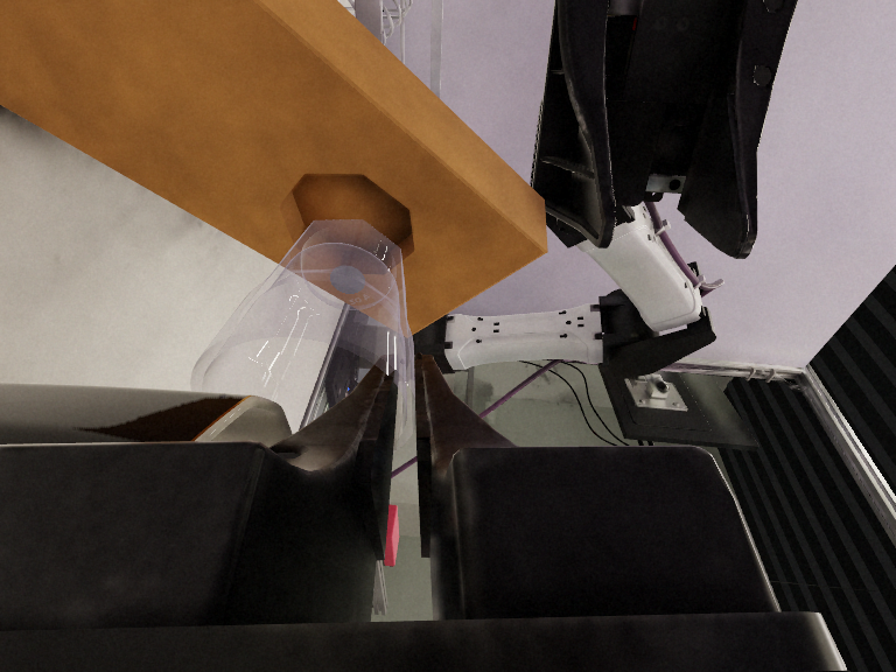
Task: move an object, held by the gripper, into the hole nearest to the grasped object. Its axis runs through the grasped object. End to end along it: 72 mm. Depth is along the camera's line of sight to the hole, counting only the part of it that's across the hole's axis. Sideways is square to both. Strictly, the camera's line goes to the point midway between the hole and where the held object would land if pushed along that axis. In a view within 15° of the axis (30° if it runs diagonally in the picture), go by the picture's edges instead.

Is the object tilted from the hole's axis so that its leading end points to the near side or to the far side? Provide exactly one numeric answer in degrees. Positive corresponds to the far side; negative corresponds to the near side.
+12
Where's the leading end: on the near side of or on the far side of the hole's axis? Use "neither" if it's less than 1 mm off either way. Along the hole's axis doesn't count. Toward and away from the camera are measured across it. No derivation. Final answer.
far side
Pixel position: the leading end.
(348, 268)
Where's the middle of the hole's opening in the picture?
(349, 229)
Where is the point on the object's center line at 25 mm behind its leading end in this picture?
(337, 307)
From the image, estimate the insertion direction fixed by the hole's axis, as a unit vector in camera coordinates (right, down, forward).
[0.08, -0.81, 0.58]
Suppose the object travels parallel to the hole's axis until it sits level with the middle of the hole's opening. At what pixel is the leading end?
(352, 255)
